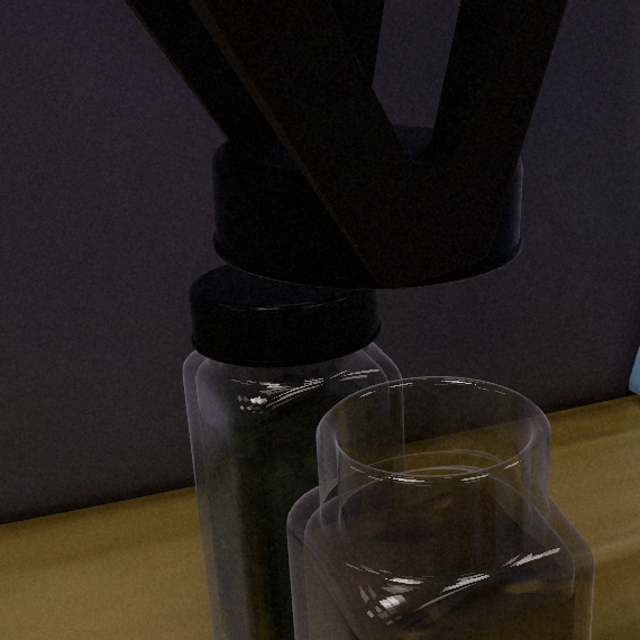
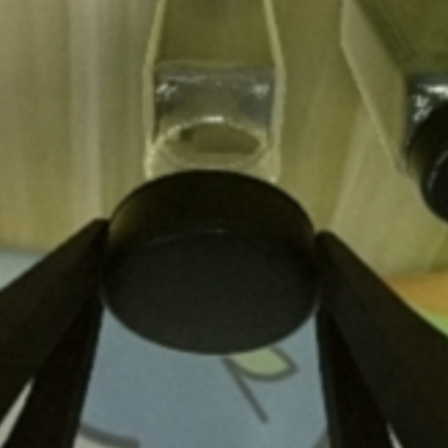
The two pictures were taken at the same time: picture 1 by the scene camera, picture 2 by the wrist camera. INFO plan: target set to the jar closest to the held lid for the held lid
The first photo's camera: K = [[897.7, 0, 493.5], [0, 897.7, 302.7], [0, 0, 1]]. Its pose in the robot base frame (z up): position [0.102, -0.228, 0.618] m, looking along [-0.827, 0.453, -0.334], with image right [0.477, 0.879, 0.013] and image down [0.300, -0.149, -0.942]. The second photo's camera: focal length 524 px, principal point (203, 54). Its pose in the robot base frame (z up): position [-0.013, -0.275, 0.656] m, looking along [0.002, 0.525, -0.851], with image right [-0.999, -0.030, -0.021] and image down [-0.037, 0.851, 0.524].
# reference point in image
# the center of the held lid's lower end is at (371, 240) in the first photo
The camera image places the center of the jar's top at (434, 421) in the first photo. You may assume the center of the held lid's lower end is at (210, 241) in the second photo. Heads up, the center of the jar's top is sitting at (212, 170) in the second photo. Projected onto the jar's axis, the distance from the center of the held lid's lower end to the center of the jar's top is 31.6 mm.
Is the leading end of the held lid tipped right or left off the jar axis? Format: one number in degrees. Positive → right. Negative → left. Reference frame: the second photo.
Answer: 1
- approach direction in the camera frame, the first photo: [-0.01, 0.94, 0.33]
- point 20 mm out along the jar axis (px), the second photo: (211, 229)
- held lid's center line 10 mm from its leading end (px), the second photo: (209, 284)
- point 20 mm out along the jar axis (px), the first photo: (433, 304)
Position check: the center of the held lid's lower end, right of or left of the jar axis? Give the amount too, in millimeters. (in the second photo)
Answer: 0 mm
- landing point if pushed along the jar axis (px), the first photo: (377, 436)
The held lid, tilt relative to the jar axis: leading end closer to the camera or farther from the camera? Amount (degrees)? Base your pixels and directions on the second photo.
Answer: closer, 1 degree
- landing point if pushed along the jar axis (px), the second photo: (211, 142)
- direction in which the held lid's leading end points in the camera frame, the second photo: [0.04, -0.54, 0.84]
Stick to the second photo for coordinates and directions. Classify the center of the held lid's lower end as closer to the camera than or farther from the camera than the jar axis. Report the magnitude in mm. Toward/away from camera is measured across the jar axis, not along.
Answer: closer, 10 mm
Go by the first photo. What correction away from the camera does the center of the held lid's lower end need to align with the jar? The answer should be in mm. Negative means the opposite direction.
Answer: 4
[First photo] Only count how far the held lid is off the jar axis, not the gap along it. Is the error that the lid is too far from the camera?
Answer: No
